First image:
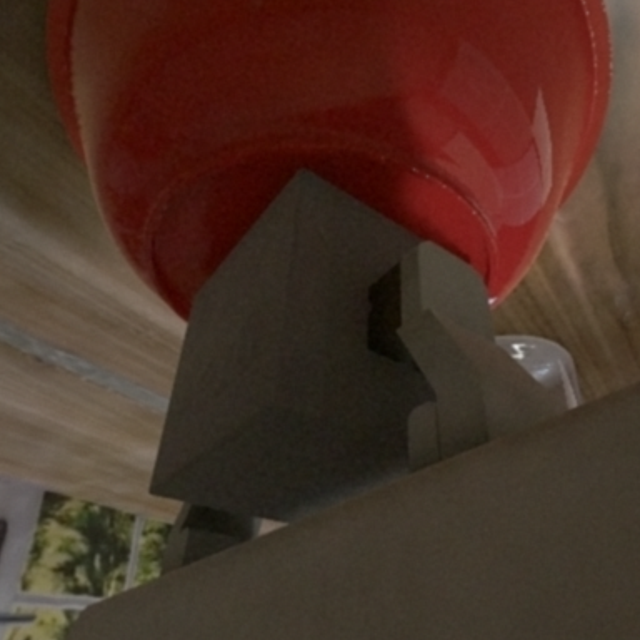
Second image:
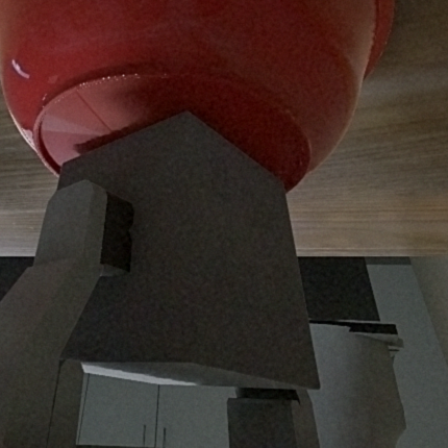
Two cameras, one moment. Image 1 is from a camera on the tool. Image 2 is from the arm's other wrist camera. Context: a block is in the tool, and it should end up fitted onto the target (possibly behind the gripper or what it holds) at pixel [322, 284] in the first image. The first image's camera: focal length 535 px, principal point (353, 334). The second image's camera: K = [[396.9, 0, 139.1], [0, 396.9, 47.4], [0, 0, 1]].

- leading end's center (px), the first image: (332, 285)
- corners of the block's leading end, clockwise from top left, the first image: (302, 164), (481, 273), (352, 362), (193, 295)
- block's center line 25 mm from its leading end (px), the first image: (329, 368)
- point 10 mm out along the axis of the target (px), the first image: (319, 315)
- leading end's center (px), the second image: (172, 171)
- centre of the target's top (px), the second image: (166, 159)
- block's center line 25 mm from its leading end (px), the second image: (171, 251)
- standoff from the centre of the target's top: 3 mm
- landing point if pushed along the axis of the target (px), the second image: (172, 165)
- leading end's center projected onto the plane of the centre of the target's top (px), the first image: (333, 277)
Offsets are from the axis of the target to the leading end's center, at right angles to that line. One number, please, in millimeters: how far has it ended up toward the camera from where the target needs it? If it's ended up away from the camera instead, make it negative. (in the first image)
+3 mm
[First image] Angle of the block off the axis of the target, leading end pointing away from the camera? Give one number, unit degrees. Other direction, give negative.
3
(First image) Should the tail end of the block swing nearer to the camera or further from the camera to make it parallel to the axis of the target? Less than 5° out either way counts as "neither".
neither
